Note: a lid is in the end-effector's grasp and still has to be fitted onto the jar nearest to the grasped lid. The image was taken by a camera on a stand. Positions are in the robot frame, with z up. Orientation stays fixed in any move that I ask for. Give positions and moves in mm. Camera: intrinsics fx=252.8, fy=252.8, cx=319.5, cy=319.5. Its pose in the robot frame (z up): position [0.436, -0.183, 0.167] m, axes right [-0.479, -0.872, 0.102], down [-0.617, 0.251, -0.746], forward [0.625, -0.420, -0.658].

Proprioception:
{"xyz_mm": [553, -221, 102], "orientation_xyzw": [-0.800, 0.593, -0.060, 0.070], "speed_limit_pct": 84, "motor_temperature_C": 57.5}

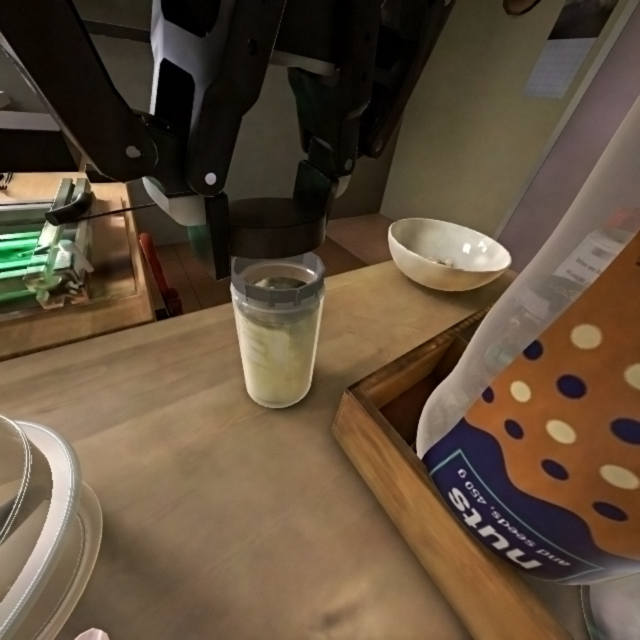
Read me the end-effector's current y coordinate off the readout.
-221
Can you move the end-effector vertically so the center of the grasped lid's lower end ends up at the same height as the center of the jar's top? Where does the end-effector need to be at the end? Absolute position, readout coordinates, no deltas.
[553, -221, 91]
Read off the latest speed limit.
84%
